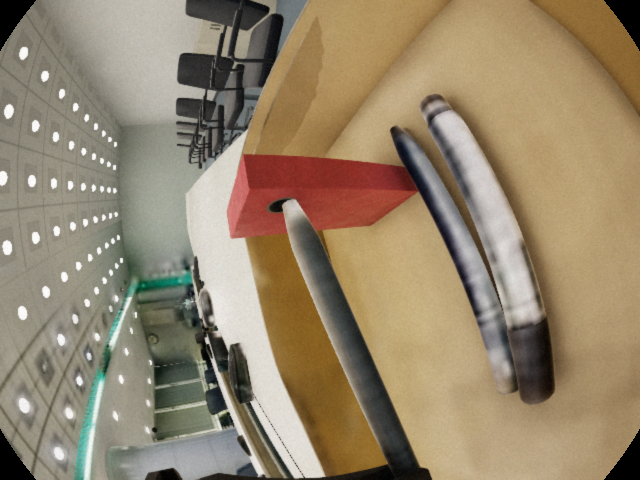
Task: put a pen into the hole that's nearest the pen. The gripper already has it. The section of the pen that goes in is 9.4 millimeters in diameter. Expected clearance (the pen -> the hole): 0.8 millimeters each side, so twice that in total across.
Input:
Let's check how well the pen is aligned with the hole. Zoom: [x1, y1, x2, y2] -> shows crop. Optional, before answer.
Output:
[220, 150, 370, 300]
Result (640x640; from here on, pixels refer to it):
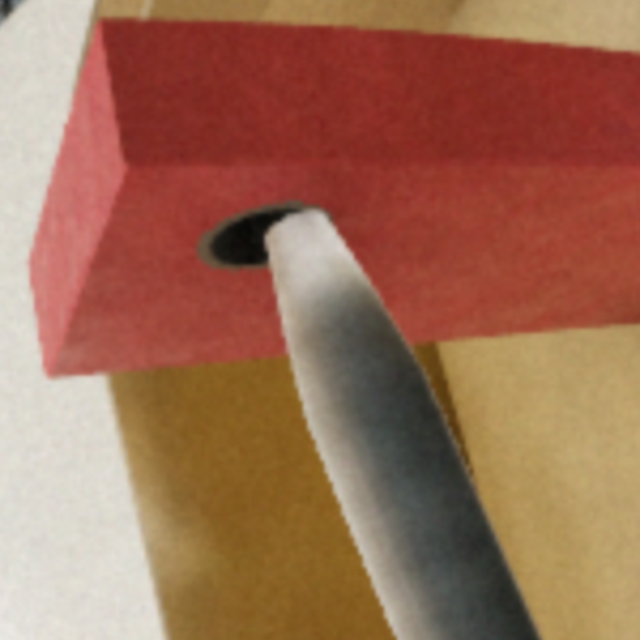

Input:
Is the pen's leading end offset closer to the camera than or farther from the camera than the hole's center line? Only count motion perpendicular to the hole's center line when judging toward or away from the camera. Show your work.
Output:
Leading end at [295, 228], hole at [265, 238]
Gap along the axis ≈ 3.3 mm
Pushed straight in, it lands at [287, 196]
Its miss has a component of 34.9 px closer to the camera
Scale that way ≈ 4.76 px/mm
Offset = 34.9 / 4.76 = 7.3 mm
So: closer

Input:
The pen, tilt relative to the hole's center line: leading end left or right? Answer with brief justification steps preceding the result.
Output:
Leading end at [295, 228]
30 mm back along its center line: [425, 536]
If it were straight, that would be at [381, 551]
The difference has a component of 45.8 px right
At about 12.19 px/mm, that's 45.8 / 12.19 = 3.8 mm
Its rear end leans asin(3.8 / 30) = 7° that way, so its leading end points left
So: left

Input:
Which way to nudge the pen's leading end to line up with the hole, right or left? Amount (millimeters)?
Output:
2.9 mm left

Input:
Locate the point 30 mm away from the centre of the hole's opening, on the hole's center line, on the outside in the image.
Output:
[342, 535]

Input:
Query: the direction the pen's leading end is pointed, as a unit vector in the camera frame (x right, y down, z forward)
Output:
[-0.39, -0.88, 0.26]
